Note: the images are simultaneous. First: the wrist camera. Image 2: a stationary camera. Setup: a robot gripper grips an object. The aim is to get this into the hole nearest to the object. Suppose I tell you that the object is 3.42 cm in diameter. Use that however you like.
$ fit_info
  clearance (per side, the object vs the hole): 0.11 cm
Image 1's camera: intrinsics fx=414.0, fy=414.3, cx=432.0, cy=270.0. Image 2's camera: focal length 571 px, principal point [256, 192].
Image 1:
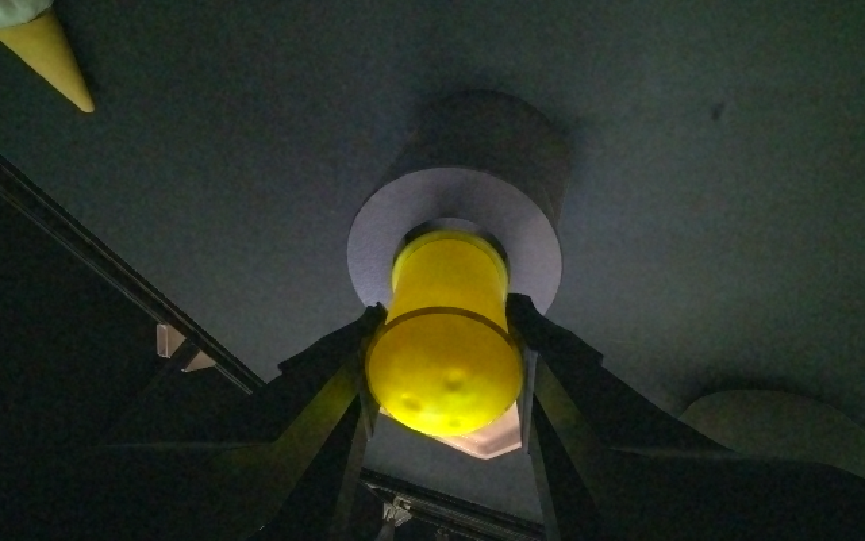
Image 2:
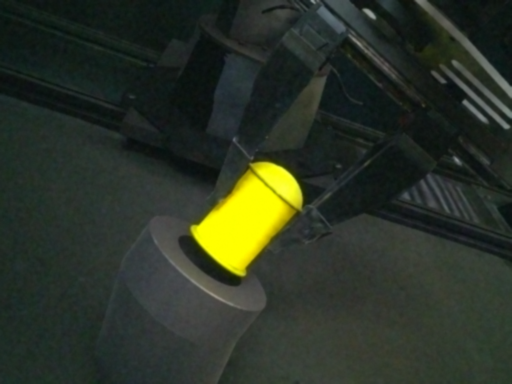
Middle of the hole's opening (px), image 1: [450, 271]
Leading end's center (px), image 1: [449, 282]
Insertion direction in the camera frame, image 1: [0.14, -0.53, 0.83]
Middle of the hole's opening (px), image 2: [210, 260]
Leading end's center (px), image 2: [217, 251]
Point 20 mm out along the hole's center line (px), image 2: [235, 227]
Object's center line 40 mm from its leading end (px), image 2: [274, 188]
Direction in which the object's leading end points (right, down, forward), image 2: [-0.67, 0.74, 0.09]
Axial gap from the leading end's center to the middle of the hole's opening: 5.5 mm
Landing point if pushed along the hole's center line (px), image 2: [210, 260]
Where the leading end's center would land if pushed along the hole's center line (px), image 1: [451, 272]
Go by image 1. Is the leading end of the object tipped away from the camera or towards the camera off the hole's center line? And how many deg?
Away, 6 degrees
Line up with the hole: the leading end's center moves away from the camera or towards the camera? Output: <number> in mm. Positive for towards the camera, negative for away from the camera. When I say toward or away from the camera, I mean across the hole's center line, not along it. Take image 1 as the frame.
0.2
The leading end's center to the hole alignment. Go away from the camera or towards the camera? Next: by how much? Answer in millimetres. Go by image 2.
Away, 0.3 mm
